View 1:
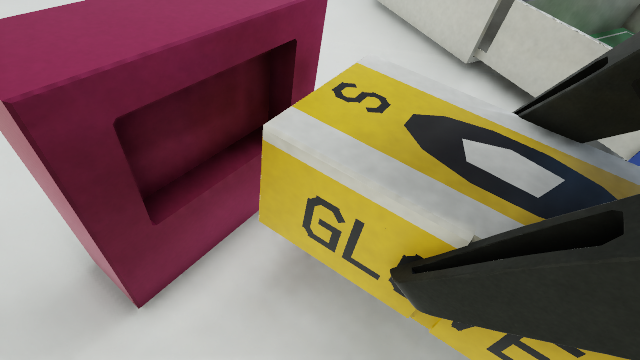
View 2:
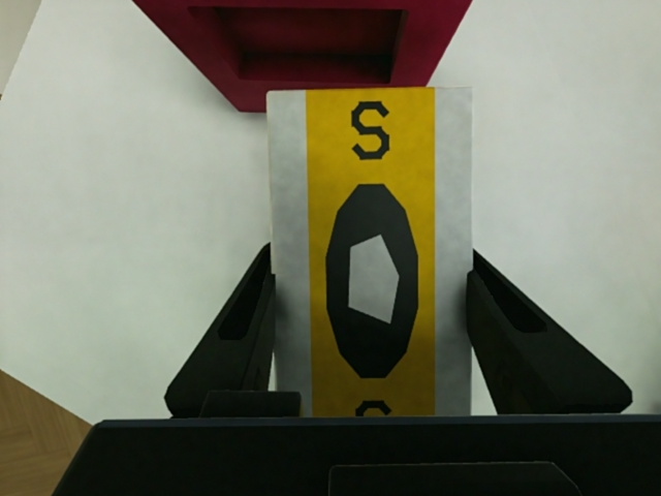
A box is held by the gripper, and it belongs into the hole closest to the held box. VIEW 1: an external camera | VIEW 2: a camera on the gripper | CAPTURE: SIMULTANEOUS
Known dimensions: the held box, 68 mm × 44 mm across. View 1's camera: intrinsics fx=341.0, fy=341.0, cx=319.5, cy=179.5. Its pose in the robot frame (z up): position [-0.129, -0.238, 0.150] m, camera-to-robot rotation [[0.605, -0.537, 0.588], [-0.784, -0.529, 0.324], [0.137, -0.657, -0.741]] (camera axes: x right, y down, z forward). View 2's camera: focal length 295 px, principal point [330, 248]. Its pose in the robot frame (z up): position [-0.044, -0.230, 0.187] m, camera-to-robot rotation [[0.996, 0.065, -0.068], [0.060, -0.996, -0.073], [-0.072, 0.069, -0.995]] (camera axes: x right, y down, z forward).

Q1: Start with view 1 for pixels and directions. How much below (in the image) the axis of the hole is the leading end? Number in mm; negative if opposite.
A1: -17.2

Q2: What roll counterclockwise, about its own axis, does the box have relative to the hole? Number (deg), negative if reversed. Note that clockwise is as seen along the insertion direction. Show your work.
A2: Across its leading end, its midline runs from [308, 172] to [325, 80]
Matched to the hole, that would run from [309, 171] to [323, 81]
So it's rolled about 3° clockwise
Answer: -3

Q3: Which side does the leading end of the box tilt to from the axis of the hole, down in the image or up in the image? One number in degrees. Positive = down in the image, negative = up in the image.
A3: 4

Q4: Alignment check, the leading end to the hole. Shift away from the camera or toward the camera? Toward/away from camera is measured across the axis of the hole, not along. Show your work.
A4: View 1: leading end at [315, 132], hole at [227, 129]
View 2: leading end at [363, 113], hole at [305, 52]
Let g be the gap along the axis, d the offset away from view 1's camera, and s the offset downward in view 1
s ≈ -17.2 mm
In view 1 it looks 27.0 mm out along the axis: 0.81 g + 0.59 d + 0.05 s = 27.0
In view 2 it looks 24.0 mm across the axis (right is positive): 0.79 d - 0.62 s = 24.0
Solving: g = 22.1 mm, d = 16.9 mm
Answer: Toward

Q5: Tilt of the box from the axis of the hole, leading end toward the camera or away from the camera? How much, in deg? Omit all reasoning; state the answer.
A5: Toward, 2°

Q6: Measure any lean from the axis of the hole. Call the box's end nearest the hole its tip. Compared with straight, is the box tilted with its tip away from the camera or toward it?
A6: It's tilted with its tip toward the camera.
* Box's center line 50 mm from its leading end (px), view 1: [436, 195]
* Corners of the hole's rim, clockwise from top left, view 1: [111, 120], [297, 37], [288, 134], [153, 227]
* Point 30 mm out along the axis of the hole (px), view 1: [290, 173]
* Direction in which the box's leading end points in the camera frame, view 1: [-0.83, -0.47, 0.29]
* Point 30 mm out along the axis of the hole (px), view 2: [301, 130]
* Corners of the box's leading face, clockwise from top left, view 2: [265, 89], [475, 83], [431, 130], [287, 134]
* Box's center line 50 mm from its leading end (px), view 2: [364, 239]
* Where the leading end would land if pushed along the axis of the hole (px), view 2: [367, 55]
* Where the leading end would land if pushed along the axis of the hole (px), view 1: [273, 105]
